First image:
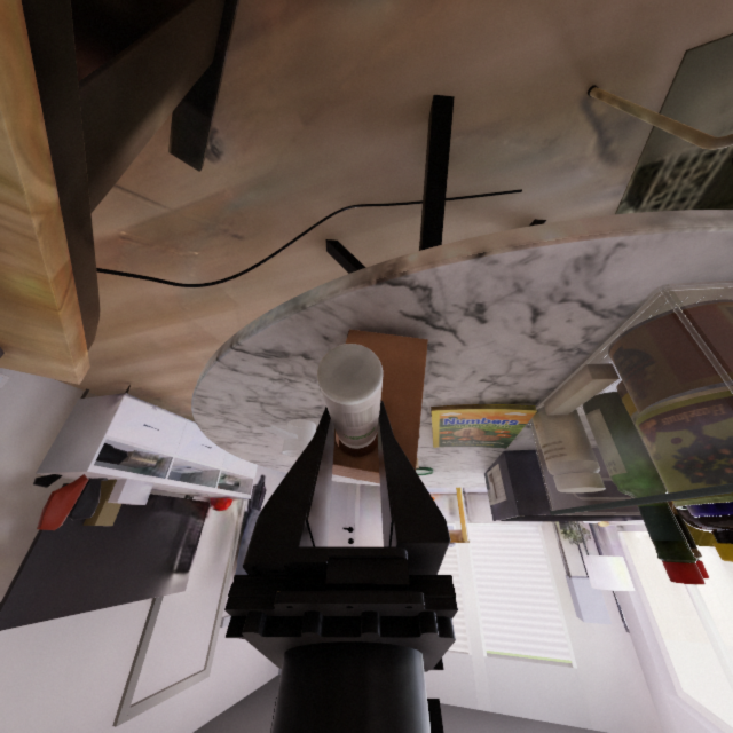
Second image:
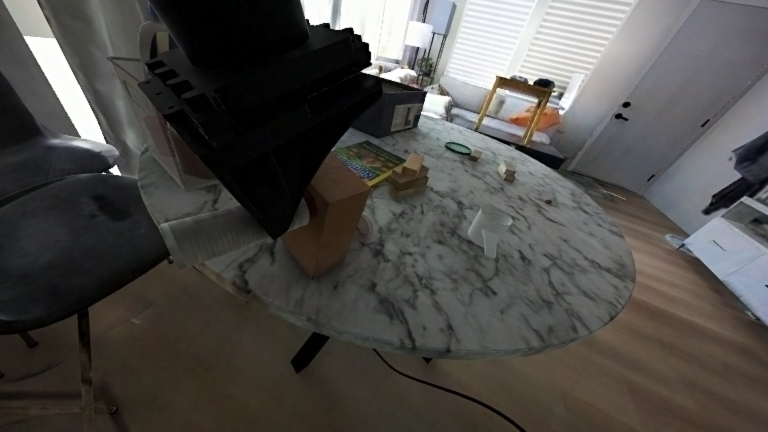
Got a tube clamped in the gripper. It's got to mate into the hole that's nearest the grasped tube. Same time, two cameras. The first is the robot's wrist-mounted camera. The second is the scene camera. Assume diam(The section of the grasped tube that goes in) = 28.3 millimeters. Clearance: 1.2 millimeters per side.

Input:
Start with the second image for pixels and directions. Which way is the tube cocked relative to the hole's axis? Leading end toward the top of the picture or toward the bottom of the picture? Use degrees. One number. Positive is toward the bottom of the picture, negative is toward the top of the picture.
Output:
2
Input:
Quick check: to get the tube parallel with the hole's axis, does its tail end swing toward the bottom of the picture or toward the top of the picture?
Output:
down
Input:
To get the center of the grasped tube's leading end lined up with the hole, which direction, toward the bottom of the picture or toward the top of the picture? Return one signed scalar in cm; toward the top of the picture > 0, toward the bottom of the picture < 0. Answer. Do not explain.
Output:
0.2
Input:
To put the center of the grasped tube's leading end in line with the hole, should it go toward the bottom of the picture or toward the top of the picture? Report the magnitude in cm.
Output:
up, 0.2 cm
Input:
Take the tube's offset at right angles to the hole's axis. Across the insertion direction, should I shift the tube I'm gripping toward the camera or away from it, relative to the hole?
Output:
I should shift it toward the camera.
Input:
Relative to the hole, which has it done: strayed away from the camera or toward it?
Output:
away
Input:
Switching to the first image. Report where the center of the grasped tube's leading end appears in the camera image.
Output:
[357, 427]
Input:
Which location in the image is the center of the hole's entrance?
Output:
[357, 434]
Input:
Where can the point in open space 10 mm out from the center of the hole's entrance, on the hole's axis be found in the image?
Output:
[357, 429]
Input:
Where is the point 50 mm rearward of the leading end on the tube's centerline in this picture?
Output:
[353, 398]
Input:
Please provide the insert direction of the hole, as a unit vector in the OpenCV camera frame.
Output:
[0.03, 0.51, 0.86]
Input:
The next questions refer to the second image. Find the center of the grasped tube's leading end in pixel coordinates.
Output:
[300, 208]
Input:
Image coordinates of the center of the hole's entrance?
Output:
[306, 203]
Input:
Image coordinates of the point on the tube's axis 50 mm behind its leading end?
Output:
[231, 229]
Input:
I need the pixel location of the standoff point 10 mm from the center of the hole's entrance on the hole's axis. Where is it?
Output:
[295, 207]
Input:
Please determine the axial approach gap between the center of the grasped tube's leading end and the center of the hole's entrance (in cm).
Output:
0.6 cm
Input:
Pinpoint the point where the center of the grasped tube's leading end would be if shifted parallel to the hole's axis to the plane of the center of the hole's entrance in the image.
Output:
[306, 206]
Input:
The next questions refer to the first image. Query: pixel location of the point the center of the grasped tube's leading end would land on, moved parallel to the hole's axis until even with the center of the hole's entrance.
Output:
[357, 430]
